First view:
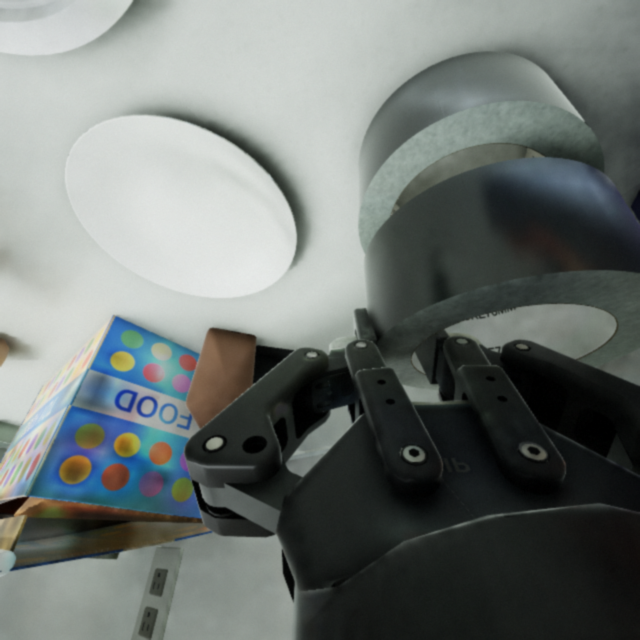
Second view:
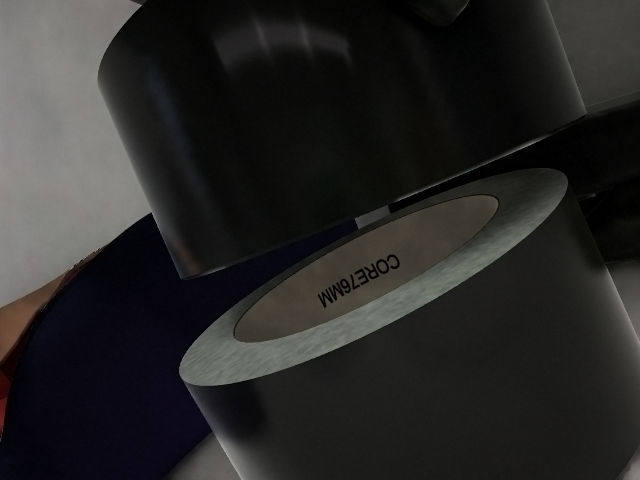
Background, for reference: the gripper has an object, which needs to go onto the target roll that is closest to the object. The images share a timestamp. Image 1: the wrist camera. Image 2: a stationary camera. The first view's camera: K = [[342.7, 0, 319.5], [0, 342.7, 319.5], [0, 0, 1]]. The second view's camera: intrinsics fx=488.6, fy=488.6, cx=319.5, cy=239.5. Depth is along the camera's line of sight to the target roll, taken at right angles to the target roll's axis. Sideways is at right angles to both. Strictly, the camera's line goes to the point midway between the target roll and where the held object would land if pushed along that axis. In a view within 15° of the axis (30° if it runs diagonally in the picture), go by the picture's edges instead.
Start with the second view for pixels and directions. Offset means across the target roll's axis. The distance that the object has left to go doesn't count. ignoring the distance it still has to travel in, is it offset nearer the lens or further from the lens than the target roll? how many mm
further from the lens, 8.3 mm
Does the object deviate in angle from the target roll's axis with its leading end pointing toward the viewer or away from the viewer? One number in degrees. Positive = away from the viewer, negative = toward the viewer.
-4.4
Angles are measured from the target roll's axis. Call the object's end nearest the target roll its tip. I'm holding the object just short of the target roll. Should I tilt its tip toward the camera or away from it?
Away from the camera.
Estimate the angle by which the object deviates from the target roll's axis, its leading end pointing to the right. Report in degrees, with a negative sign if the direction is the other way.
-5.2
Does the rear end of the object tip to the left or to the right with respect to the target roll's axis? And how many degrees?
5.2° right
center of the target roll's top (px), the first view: (469, 222)
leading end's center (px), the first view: (477, 257)
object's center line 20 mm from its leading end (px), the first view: (486, 291)
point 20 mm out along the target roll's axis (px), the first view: (477, 250)
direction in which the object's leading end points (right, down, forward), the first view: [0.00, -0.87, 0.48]
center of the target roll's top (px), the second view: (360, 260)
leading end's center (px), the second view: (372, 201)
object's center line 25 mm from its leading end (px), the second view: (339, 118)
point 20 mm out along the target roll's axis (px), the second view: (326, 195)
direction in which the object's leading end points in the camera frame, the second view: [0.38, 0.92, 0.06]
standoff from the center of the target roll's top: 12.1 mm
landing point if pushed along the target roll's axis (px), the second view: (391, 238)
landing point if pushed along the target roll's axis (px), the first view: (472, 241)
